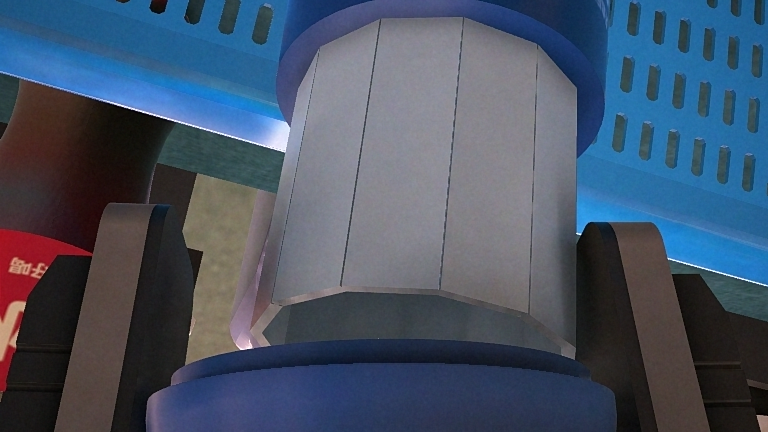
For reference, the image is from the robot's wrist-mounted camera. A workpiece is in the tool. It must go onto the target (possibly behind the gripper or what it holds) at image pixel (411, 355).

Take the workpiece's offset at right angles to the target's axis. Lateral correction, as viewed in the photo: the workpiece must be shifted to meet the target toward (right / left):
Right
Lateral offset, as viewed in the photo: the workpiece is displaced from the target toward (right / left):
Left
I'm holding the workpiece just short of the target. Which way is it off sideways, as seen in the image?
Left.
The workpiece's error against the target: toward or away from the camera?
Toward
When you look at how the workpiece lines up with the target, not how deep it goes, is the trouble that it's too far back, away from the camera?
No
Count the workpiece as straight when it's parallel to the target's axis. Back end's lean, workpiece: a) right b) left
a
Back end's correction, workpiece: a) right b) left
b
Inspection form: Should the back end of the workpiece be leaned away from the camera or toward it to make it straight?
The back end should be leaned 8.0° toward the camera.
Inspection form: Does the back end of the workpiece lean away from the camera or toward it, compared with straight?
The back end leans 8.0° away from the camera.
